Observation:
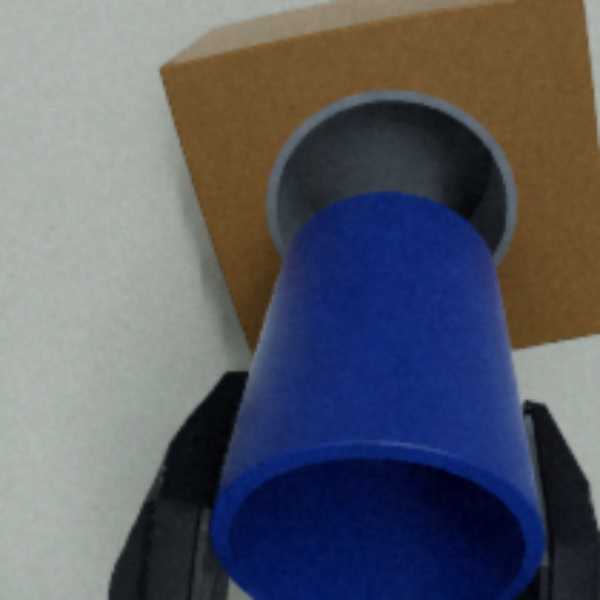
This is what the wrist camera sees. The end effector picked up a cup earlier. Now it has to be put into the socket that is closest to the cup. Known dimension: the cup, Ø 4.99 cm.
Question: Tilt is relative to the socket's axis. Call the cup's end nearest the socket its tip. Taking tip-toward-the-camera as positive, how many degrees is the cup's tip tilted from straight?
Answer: 2 degrees
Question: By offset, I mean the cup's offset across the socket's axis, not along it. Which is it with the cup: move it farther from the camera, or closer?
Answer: Move it closer to the camera, 15.1 mm.
